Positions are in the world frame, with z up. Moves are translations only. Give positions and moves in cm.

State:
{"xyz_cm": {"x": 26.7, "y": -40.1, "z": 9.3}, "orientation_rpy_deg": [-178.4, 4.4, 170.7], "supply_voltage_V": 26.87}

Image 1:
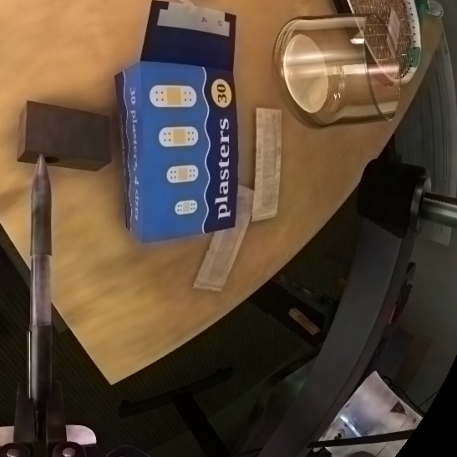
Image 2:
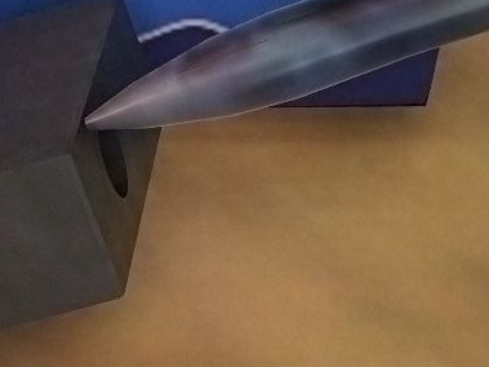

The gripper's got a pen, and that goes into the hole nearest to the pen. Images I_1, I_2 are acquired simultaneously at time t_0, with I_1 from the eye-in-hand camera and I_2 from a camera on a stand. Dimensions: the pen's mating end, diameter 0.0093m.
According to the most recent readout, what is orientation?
[-178.4, 4.4, 170.7]
